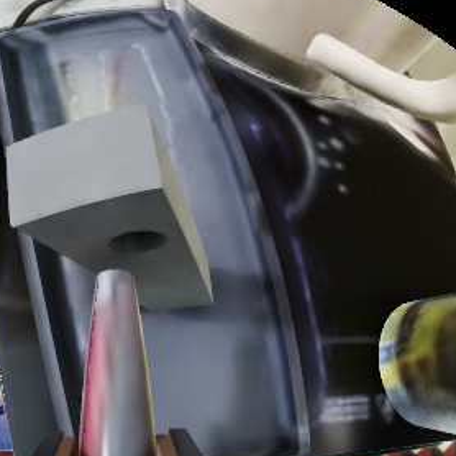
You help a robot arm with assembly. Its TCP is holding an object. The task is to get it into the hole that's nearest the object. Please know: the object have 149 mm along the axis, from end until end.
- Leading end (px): [115, 276]
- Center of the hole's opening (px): [137, 242]
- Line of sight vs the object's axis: 68.4°
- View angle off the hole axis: 68.7°
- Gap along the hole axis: 4.9 mm
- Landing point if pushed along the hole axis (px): [112, 256]
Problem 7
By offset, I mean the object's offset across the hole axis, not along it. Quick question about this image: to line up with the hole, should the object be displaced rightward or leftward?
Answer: It should be displaced rightward.
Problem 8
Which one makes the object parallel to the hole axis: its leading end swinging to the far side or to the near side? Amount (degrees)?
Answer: Near side, 5.2°
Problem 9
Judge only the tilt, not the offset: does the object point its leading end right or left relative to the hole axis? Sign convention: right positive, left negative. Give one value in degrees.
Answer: 5.3
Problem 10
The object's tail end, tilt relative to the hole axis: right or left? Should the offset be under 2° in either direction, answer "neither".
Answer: Left
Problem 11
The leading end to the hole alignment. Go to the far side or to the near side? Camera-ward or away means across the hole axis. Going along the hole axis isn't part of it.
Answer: Near side
